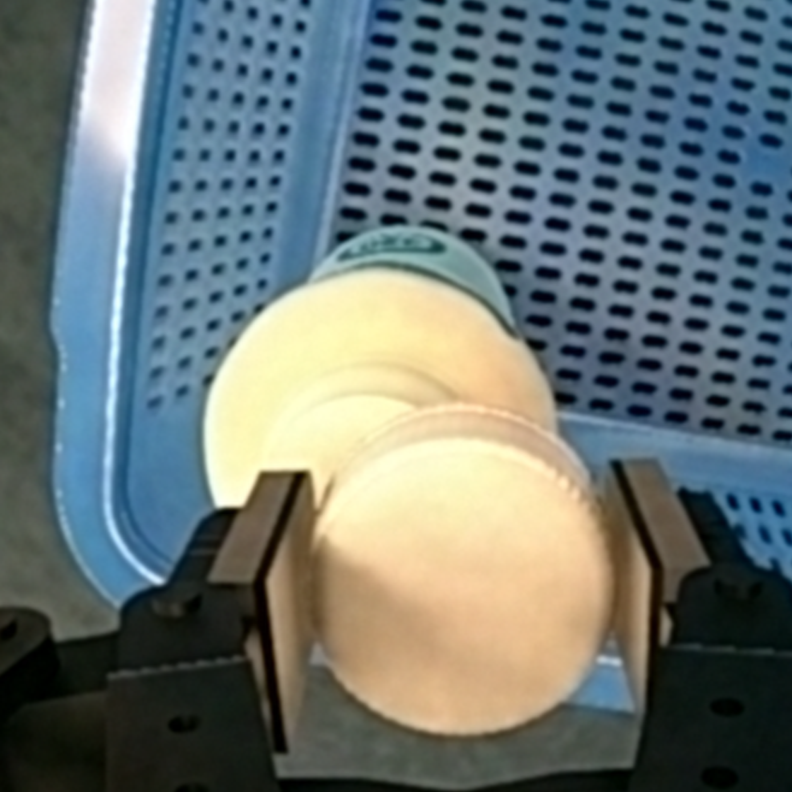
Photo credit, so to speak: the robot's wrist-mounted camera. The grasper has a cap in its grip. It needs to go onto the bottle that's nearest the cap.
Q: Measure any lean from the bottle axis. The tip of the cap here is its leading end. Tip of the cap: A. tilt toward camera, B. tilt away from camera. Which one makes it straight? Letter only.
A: A
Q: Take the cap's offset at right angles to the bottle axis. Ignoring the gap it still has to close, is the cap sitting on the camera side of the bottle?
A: Yes
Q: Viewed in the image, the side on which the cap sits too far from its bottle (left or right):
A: Right
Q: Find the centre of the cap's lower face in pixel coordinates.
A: (461, 543)
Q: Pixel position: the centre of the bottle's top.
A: (368, 505)
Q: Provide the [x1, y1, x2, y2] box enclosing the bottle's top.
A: [258, 397, 479, 607]
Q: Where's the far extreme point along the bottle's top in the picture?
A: (361, 608)
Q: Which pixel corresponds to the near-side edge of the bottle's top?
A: (377, 396)
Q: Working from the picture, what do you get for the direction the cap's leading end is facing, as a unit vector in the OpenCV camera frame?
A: [-0.03, -0.20, 0.98]
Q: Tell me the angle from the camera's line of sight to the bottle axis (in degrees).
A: 19
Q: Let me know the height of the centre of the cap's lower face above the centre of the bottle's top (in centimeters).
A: 2.05
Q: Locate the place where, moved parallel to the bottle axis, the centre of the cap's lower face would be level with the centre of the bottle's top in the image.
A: (459, 496)
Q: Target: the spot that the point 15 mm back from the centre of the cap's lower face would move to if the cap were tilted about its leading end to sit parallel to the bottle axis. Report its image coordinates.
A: (462, 585)
